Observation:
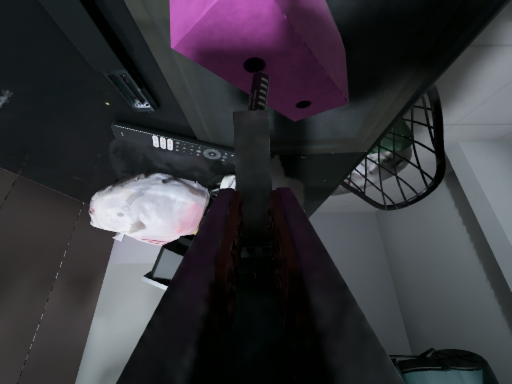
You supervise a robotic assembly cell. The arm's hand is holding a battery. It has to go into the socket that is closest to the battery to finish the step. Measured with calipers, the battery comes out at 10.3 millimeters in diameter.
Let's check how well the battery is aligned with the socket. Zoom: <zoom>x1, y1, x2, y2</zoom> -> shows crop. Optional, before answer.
<zoom>170, 0, 320, 150</zoom>
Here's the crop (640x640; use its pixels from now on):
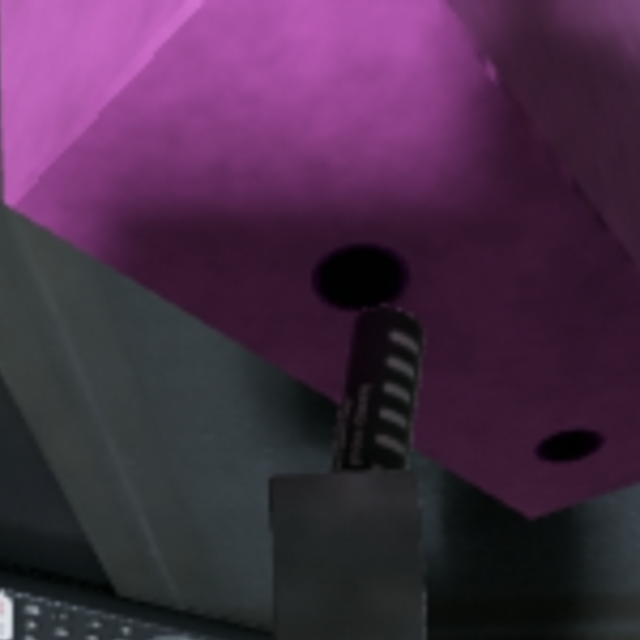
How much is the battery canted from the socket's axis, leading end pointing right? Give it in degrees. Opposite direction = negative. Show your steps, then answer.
Leading end at [388, 329]
10 mm back along its center line: [378, 399]
If it were straight, that would be at [391, 400]
The difference has a component of 13.0 px left
At about 7.35 px/mm, that's 13.0 / 7.35 = 1.8 mm
Its back end leans asin(1.8 / 10) = 10° that way, so its leading end points right
So: 10
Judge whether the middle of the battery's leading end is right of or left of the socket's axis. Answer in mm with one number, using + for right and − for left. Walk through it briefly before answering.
Leading end at [388, 329], socket at [360, 280]
Gap along the axis ≈ 14.2 mm
Pushed straight in, it lands at [383, 230]
Its miss has a component of 25.2 px right
Scale that way ≈ 6.97 px/mm
Offset = 25.2 / 6.97 = 3.6 mm
So: 3.6
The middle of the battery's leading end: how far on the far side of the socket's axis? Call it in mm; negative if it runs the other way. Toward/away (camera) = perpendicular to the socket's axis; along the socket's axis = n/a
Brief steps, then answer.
Leading end at [388, 329], socket at [360, 280]
Gap along the axis ≈ 14.2 mm
Pushed straight in, it lands at [383, 230]
Its miss has a component of 48.1 px towards the camera
Scale that way ≈ 5.07 px/mm
Offset = 48.1 / 5.07 = 9.5 mm
So: -9.5
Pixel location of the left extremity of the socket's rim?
[317, 283]
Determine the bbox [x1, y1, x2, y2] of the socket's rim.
[317, 247, 404, 308]
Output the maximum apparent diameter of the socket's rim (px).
87
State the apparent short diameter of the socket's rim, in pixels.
61
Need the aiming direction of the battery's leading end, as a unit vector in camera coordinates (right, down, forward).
[0.13, -0.99, 0.06]
